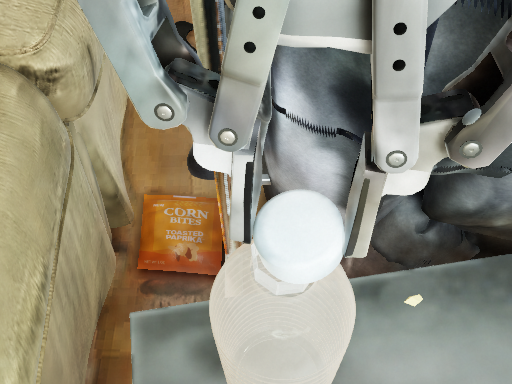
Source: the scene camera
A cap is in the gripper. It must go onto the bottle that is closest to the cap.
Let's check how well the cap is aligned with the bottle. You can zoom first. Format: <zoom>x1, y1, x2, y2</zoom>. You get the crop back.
<zoom>210, 180, 390, 360</zoom>
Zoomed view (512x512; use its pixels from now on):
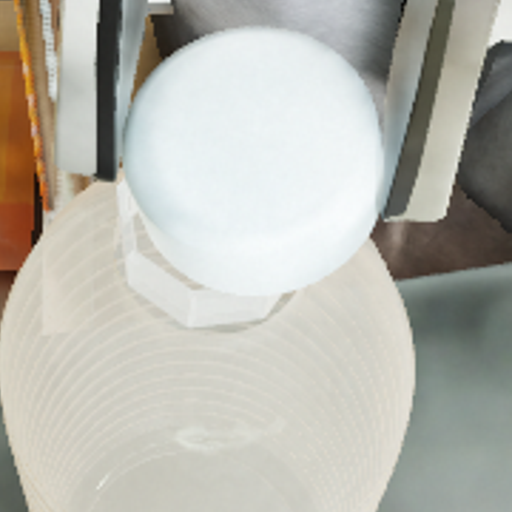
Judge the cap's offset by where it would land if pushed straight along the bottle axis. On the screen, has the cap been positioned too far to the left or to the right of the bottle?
It has been positioned too far to the right.
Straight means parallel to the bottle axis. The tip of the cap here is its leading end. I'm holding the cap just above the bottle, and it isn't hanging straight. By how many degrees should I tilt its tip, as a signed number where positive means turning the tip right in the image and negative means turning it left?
-11°
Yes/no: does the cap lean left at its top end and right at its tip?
yes
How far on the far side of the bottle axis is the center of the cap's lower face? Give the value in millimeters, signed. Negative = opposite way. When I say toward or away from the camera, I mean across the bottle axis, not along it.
2.1
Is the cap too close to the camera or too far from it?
Too far
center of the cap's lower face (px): (260,182)
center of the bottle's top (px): (213,209)
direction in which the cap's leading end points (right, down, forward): [0.20, 0.53, 0.82]
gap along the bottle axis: 4.9 mm
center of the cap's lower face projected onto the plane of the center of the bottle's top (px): (258,199)
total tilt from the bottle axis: 11°
